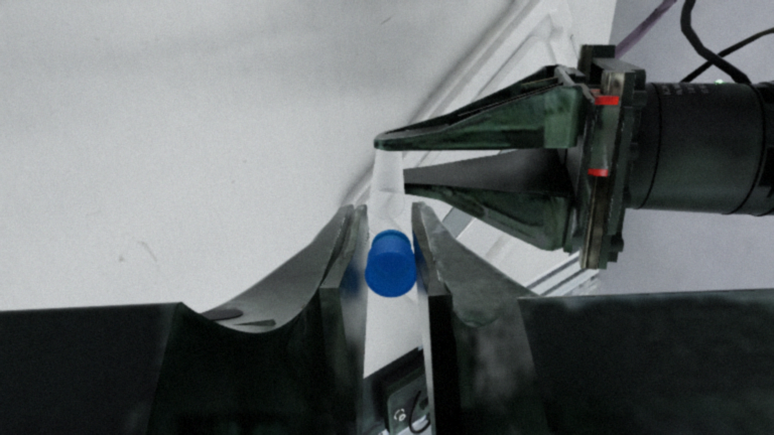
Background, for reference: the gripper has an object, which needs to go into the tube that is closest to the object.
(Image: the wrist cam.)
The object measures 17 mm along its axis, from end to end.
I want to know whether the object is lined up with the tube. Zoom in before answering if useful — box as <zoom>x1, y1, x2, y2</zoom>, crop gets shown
<zoom>320, 160, 470, 310</zoom>
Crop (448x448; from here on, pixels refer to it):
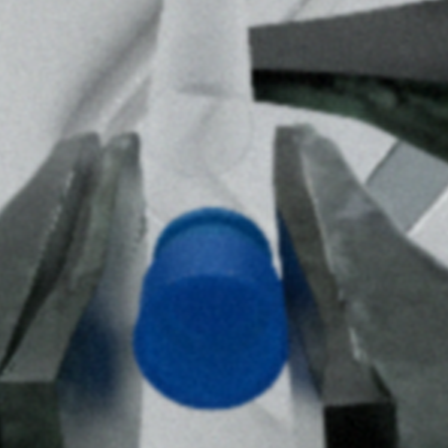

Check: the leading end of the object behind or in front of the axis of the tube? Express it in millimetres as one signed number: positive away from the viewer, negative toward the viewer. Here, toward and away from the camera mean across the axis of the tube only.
2.0

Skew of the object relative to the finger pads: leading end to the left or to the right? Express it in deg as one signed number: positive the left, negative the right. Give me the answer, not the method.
0
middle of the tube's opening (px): (199,128)
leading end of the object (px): (212,254)
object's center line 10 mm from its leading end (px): (211,305)
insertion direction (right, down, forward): [0.01, -0.36, 0.93]
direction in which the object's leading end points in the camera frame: [0.01, -0.39, 0.92]
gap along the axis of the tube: 28.7 mm
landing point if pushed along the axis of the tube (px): (214,146)
